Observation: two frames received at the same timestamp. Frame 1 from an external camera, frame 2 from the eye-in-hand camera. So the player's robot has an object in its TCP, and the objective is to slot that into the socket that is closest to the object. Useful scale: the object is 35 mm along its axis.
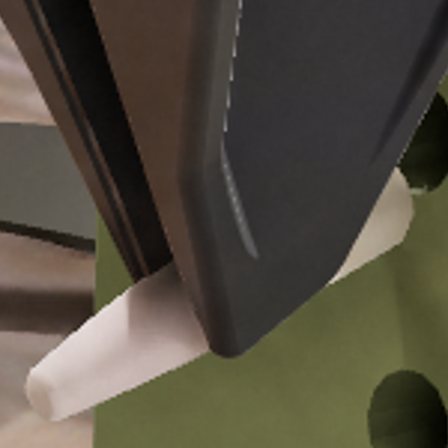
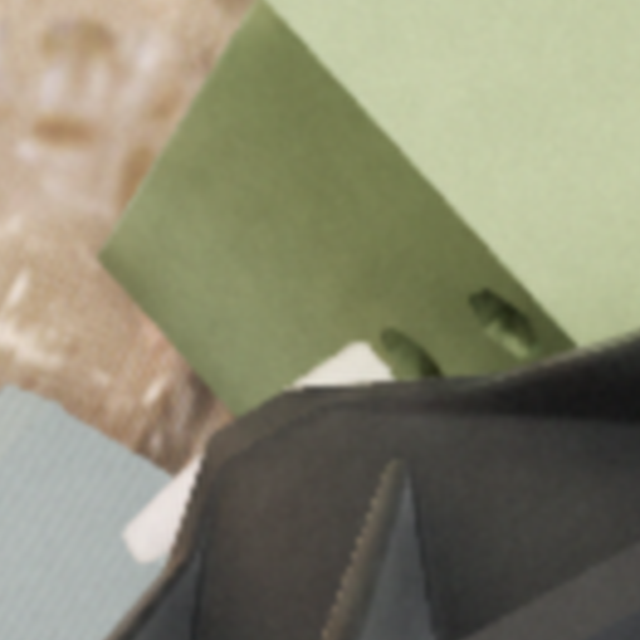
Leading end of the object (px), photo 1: (392, 186)
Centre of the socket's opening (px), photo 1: (414, 136)
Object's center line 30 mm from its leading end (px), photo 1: (86, 363)
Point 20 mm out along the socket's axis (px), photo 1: (224, 171)
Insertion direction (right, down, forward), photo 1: [0.68, -0.13, 0.72]
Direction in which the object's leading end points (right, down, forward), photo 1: [0.74, -0.45, 0.50]
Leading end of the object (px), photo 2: (385, 366)
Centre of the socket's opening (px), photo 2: (412, 359)
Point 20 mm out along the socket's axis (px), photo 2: (290, 489)
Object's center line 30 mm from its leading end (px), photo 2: (166, 518)
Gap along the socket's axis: 1.4 mm
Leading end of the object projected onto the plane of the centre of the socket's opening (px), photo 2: (393, 358)
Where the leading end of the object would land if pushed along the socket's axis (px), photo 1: (404, 184)

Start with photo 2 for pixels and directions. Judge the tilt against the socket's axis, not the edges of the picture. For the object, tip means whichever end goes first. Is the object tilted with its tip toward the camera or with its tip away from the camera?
It's tilted 20° with its tip toward the camera.

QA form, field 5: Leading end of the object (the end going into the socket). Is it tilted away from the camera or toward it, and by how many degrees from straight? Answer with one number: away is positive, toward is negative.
-20°

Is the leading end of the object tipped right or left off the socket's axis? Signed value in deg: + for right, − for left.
12

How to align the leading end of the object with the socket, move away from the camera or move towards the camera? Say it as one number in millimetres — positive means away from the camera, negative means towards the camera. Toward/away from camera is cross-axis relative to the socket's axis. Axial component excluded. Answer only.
-3.8

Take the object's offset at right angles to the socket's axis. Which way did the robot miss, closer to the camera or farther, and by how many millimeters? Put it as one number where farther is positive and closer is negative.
+3.8 mm

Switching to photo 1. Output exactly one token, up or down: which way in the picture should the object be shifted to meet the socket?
up

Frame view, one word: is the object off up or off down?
down

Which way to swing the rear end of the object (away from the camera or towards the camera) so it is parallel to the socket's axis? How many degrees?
Towards, 15°

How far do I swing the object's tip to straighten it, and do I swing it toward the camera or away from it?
15°, away from the camera

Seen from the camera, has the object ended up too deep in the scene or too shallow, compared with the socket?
Too deep

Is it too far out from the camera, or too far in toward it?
Too far out from the camera, 2.1 mm.
